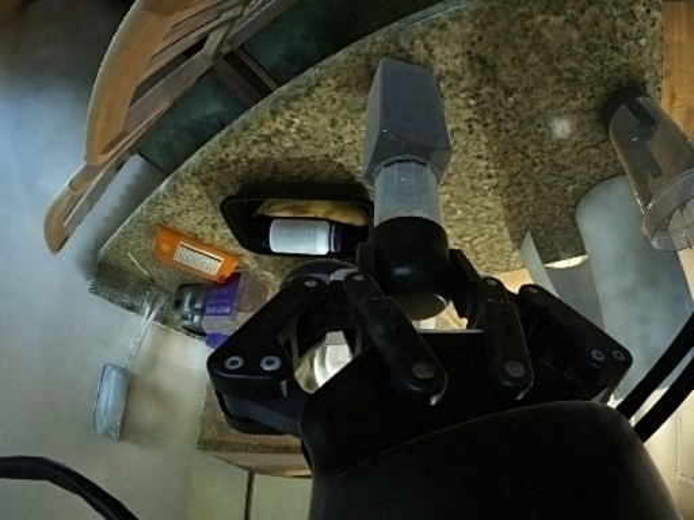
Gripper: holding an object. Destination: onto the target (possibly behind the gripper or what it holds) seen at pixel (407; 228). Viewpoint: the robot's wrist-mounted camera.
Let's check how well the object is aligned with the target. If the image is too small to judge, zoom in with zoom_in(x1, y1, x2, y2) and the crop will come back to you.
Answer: zoom_in(280, 210, 470, 400)
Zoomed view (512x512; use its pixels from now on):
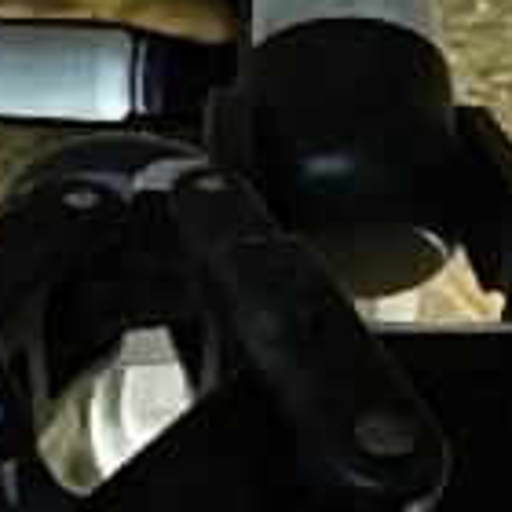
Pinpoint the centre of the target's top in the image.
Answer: [343, 49]
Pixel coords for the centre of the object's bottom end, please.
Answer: [343, 88]
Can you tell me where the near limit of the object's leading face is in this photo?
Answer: [341, 16]
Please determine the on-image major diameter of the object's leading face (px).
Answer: 216
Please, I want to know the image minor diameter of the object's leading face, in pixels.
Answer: 130
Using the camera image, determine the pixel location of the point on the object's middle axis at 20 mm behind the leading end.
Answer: [345, 169]
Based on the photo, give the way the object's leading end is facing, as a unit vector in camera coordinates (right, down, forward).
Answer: [0.08, -0.84, 0.54]
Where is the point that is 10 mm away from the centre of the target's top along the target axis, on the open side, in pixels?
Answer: [344, 88]
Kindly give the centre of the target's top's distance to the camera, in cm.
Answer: 18.7 cm
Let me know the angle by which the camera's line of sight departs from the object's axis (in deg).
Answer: 54
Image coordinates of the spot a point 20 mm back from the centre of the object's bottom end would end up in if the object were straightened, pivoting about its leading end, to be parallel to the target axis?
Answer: [344, 172]
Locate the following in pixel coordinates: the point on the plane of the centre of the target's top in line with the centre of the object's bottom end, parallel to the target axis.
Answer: [342, 49]
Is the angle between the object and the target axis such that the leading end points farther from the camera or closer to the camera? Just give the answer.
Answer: farther
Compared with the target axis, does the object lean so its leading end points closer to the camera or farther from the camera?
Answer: farther
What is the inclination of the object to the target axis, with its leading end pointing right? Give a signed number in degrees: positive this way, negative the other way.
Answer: -1
